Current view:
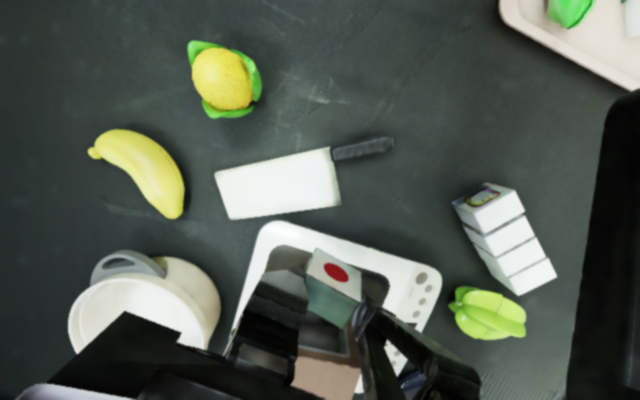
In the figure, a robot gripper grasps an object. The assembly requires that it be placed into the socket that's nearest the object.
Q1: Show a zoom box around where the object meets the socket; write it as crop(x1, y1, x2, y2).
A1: crop(230, 240, 390, 400)
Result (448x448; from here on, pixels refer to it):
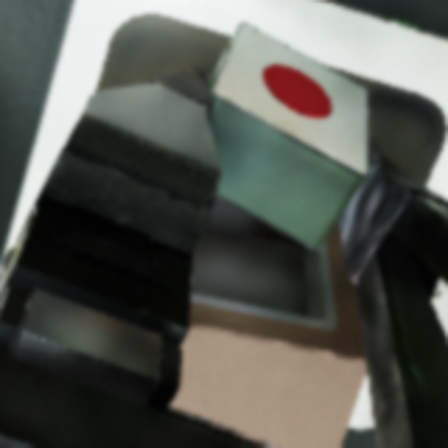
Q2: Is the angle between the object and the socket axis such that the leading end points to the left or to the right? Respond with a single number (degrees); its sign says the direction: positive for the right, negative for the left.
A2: -13
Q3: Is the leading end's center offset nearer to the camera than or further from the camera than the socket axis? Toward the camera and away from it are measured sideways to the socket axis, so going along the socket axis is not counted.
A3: Nearer
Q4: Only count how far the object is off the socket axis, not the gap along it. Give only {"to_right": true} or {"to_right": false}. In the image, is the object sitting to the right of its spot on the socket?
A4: {"to_right": false}
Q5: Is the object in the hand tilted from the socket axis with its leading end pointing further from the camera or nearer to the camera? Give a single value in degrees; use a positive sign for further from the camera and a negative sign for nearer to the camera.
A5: 1
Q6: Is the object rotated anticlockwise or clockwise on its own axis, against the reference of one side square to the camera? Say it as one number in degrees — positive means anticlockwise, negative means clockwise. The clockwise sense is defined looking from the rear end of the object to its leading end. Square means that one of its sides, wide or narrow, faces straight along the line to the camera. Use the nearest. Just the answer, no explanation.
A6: 10
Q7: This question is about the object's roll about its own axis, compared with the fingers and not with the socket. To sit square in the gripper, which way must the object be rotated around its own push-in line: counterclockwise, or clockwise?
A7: It must be rotated counterclockwise, by 9 degrees.
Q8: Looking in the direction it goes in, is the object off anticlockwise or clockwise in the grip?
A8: clockwise
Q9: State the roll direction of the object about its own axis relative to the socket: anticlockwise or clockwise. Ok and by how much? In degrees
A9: 9 degrees clockwise
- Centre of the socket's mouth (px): [250, 245]
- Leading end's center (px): [256, 160]
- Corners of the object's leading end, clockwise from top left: [205, 84], [328, 152], [319, 255], [166, 170]
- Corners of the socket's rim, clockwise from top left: [186, 182], [314, 209], [327, 321], [170, 288]
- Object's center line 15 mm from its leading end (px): [284, 112]
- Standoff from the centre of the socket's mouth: 31 mm
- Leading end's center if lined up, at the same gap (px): [278, 145]
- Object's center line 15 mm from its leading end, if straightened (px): [271, 106]
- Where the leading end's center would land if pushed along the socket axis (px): [226, 264]
